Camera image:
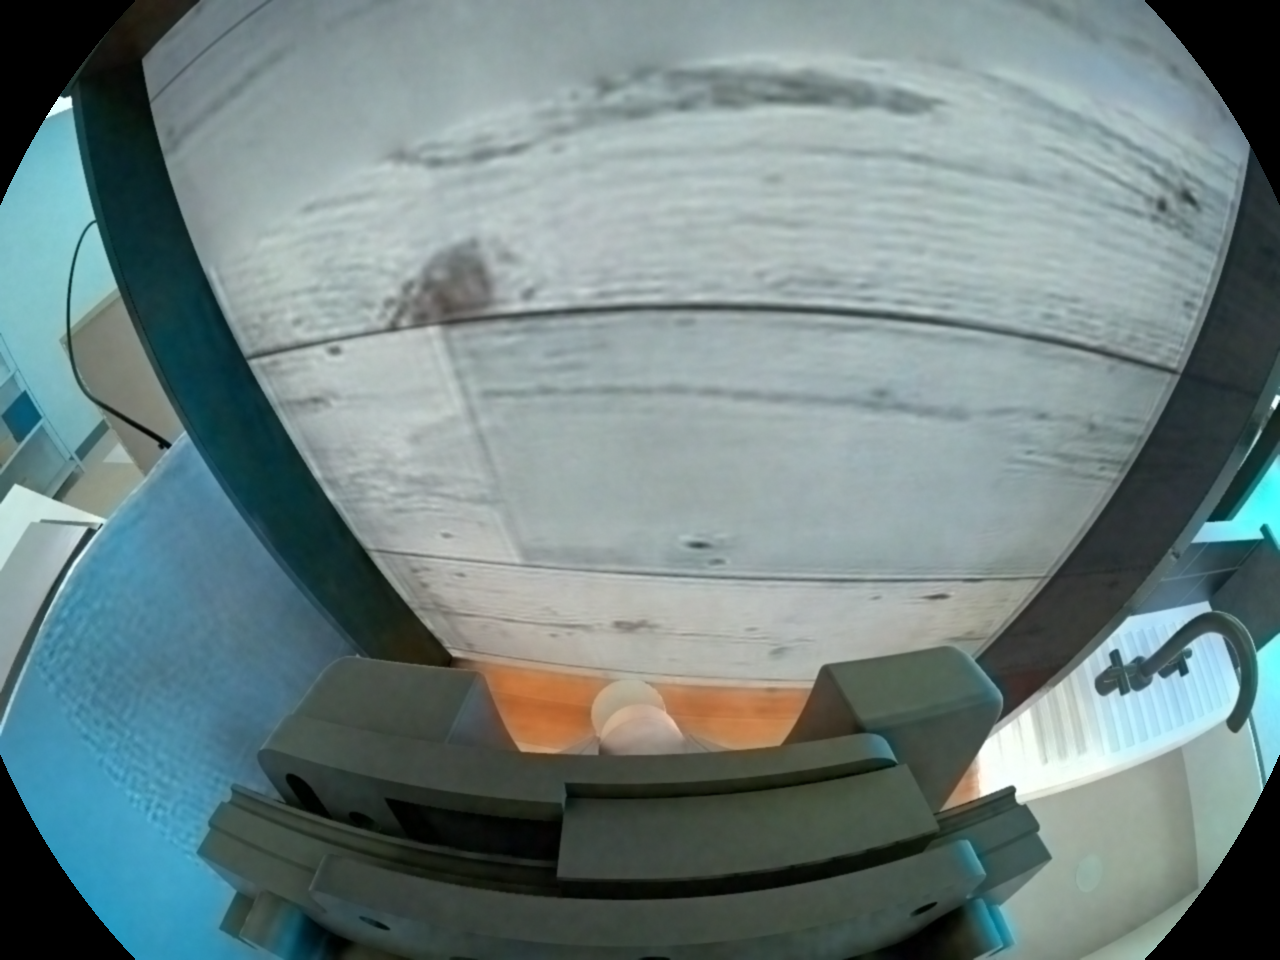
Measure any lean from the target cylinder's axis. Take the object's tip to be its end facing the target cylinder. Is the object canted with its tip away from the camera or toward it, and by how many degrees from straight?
Tip away from the camera, 28°

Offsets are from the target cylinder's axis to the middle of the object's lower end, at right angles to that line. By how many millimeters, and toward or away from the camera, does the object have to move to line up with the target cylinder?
15.8 mm away from the camera.

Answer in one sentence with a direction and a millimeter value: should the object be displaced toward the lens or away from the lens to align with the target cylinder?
It should be displaced 15.8 mm away from the lens.
